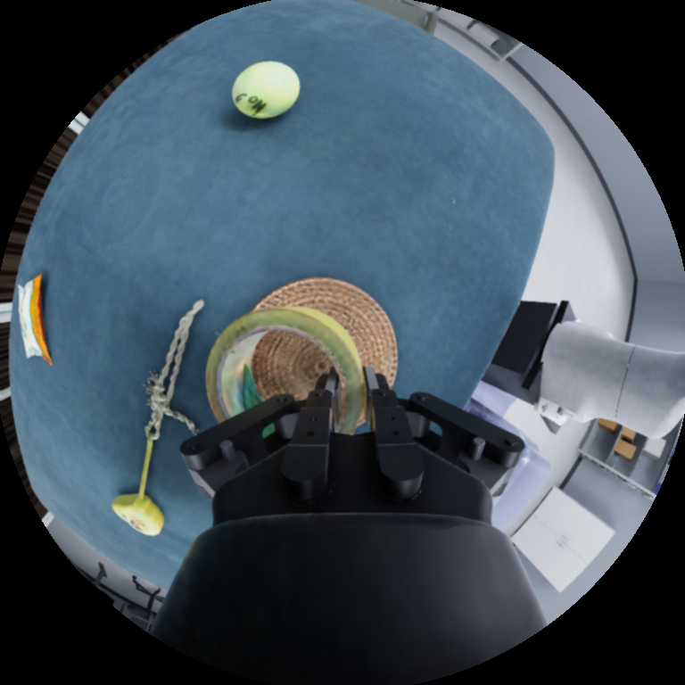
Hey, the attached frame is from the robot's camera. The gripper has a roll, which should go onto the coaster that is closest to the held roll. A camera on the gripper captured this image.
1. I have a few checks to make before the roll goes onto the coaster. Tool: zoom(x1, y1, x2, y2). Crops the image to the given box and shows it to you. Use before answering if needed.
zoom(150, 230, 550, 630)
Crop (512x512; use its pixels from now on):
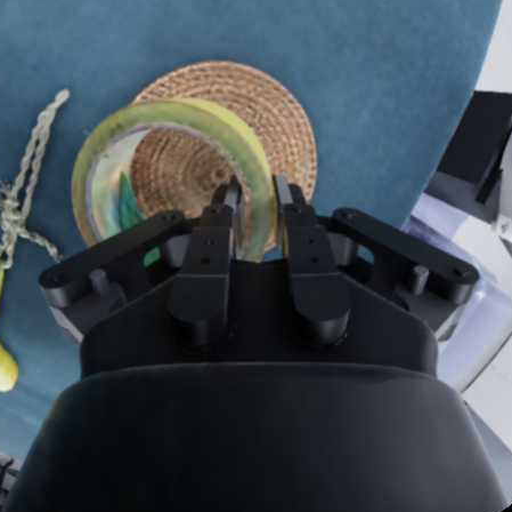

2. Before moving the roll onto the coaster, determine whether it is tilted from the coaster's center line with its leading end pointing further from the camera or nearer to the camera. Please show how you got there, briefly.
Leading end at (187, 182)
30 mm back along its center line: (174, 198)
If it were straight, that would be at (187, 199)
The difference has a component of 2.2 px nearer to the camera
At about 1.84 px/mm, that's 2.2 / 1.84 = 1.2 mm
Its back end leans asin(1.2 / 30) = 2° that way, so its leading end points further from the camera
Answer: further

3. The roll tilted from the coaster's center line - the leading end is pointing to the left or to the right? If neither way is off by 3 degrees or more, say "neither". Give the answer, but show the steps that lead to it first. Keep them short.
Leading end at (187, 182)
30 mm back along its center line: (174, 198)
If it were straight, that would be at (187, 199)
The difference has a component of 12.8 px to the left
At about 1.93 px/mm, that's 12.8 / 1.93 = 6.6 mm
Its back end leans asin(6.6 / 30) = 13° that way, so its leading end points to the right
Answer: right

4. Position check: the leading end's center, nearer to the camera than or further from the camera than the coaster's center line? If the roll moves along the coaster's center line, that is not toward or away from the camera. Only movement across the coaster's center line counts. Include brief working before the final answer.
Leading end at (187, 182), coaster at (215, 172)
Gap along the axis ≈ 29.6 mm
Pushed straight on, it lands at (187, 169)
Its miss has a component of 8.1 px nearer to the camera
Scale that way ≈ 1.38 px/mm
Offset = 8.1 / 1.38 = 5.9 mm
Answer: nearer

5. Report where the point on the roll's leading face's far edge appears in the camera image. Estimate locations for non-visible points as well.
(201, 254)

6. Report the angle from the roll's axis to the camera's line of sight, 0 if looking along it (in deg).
21 degrees

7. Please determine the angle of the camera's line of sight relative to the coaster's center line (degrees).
16 degrees
